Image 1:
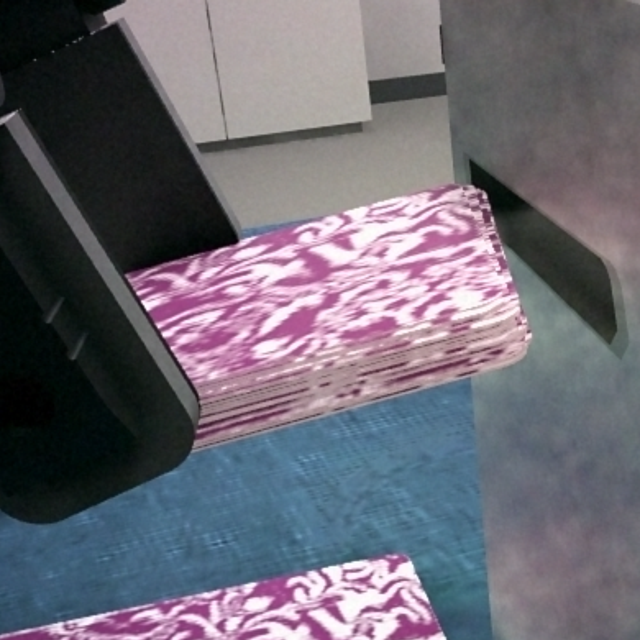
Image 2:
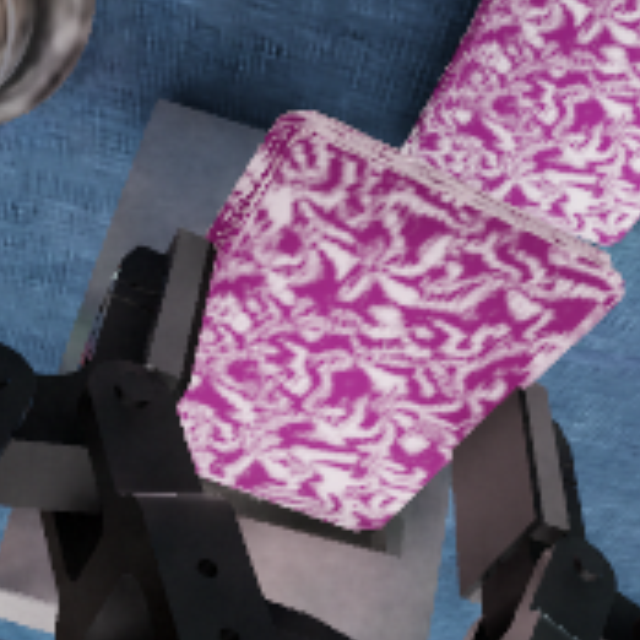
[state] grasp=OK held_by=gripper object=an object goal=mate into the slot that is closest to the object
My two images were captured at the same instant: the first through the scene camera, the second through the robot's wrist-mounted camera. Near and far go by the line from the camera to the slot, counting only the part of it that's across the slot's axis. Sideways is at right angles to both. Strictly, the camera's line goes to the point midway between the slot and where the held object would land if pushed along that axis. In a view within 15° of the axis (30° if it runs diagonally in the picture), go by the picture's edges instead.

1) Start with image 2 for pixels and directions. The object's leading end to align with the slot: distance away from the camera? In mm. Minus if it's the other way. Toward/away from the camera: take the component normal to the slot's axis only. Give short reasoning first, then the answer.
Image 2: leading end at [234, 479], slot at [243, 495]
Image 1: leading end at [507, 254], slot at [531, 236]
Let g be the gap along the axis, d the offset away from image 2's camera, and s the offset to the right in image 2
s ≈ -3.2 mm
In image 2 it looks 2.0 mm out along the axis: 0.41 g + 0.91 d + 0.02 s = 2.0
In image 1 it looks 3.4 mm out along the axis: 0.96 g + 0.14 d + 0.23 s = 3.4
Solving: g = 4.3 mm, d = 0.4 mm
Final answer: -0.4

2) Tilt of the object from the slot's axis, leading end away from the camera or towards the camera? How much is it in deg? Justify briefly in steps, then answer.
Leading end at [234, 479]
50 mm back along its center line: [348, 341]
If it were straight, that would be at [293, 368]
The difference has a component of 54.4 px away from the camera
At about 5.04 px/mm, that's 54.4 / 5.04 = 10.8 mm
Its tail end leans asin(10.8 / 50) = 12° that way, so its leading end points towards the camera
Final answer: Towards, 12°

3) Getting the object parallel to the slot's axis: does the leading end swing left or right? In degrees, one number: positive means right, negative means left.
7
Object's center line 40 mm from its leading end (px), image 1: [205, 335]
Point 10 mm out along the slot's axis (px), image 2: [253, 477]
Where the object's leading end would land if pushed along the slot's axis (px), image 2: [230, 486]
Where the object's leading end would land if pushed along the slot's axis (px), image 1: [538, 250]

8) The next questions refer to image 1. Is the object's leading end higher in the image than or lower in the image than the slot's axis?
Lower

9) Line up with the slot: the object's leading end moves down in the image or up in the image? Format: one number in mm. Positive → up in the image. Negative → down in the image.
2.0
